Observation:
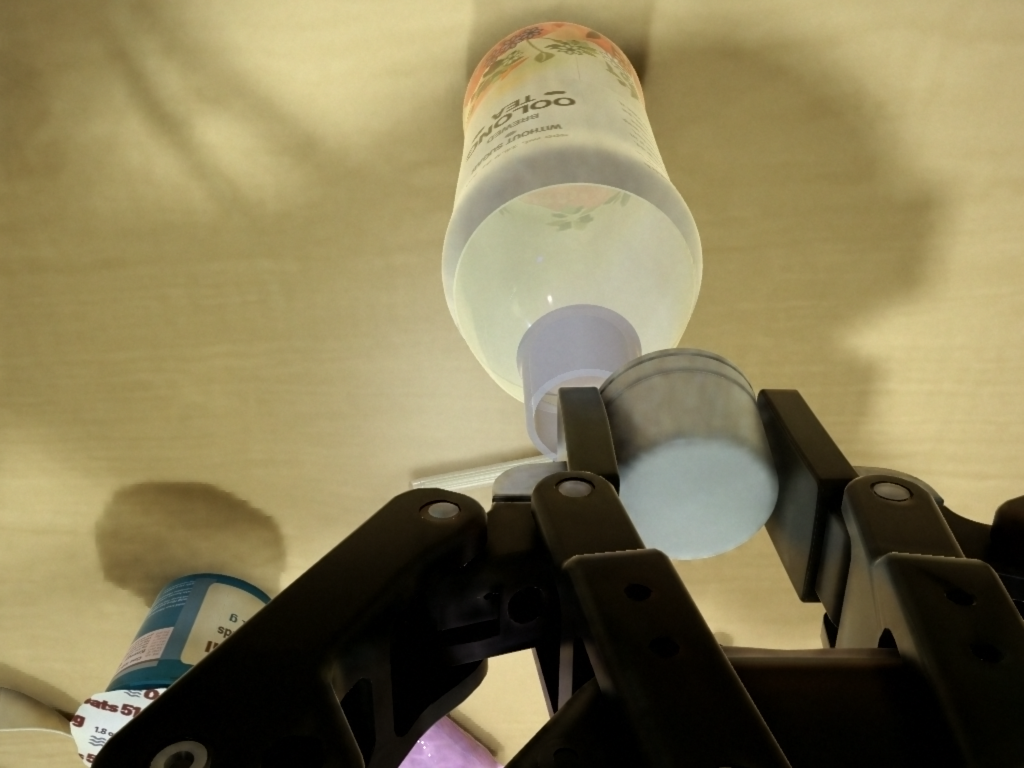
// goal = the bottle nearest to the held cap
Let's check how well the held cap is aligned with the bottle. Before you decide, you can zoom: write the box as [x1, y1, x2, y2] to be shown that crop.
[480, 120, 910, 550]
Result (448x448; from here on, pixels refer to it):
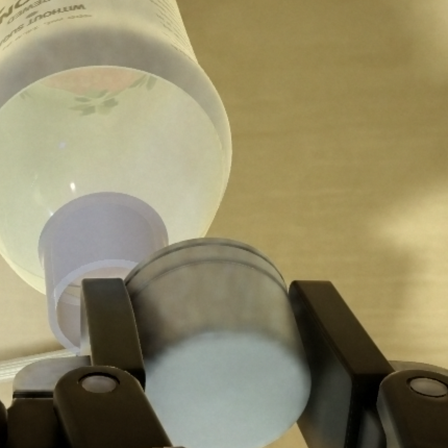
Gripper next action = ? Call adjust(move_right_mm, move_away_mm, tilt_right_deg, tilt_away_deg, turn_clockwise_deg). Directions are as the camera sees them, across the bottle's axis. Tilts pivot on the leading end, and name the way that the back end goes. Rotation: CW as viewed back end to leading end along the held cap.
adjust(-16.1, 3.1, 0, -1, 0)
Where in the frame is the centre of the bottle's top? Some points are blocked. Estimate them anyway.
[112, 313]
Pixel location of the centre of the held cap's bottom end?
[198, 306]
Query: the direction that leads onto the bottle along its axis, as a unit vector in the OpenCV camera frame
[0.00, -0.57, 0.82]
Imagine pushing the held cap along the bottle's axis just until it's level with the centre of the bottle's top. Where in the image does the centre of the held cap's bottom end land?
[193, 286]
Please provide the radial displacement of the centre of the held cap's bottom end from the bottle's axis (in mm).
16.4
